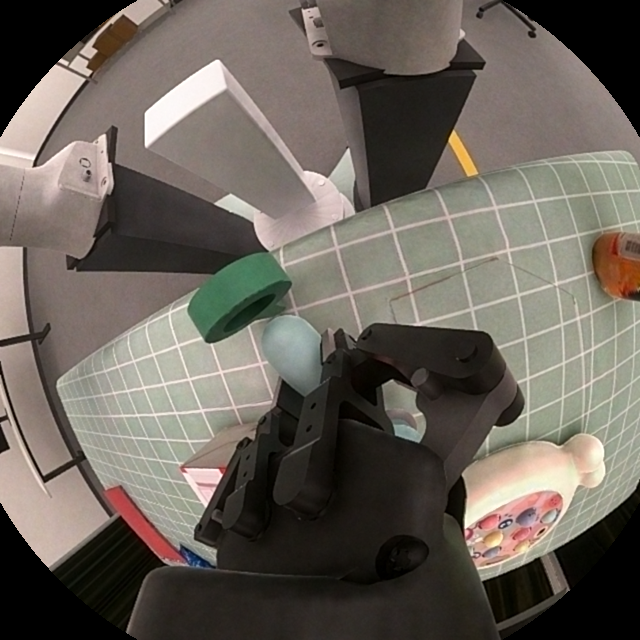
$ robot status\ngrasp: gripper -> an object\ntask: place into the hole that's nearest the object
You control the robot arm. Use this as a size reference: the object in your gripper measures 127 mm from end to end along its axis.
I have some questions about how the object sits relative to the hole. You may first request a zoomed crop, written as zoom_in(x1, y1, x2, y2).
zoom_in(170, 230, 360, 420)
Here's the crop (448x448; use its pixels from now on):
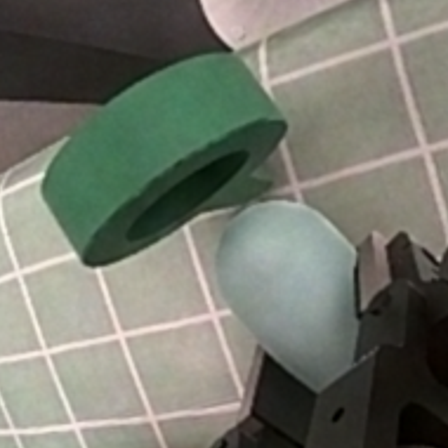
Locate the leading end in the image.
(236,217)
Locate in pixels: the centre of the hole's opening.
(188,197)
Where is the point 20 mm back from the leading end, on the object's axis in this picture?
(290,279)
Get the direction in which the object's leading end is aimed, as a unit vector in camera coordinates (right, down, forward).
[-0.67, -0.74, 0.09]
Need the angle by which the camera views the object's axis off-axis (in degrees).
78
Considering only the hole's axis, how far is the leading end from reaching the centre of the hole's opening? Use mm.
11.0 mm
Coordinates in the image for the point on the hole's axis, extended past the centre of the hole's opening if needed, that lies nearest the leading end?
(213,233)
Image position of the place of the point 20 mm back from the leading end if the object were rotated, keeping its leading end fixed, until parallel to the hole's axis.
(284,284)
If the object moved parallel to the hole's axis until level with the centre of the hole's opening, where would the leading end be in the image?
(210,180)
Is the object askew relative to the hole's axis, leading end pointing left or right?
Left
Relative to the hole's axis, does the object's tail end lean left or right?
Right
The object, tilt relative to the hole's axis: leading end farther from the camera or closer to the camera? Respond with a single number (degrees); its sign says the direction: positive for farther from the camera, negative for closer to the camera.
4
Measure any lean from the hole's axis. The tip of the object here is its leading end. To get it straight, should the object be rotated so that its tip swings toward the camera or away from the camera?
Toward the camera
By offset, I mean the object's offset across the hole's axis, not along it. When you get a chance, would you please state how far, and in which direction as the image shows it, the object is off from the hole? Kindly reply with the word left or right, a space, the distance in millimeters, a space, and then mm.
right 6.7 mm
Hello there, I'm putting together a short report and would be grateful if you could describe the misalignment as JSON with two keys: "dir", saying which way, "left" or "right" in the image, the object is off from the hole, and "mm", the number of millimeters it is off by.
{"dir": "right", "mm": 6.7}
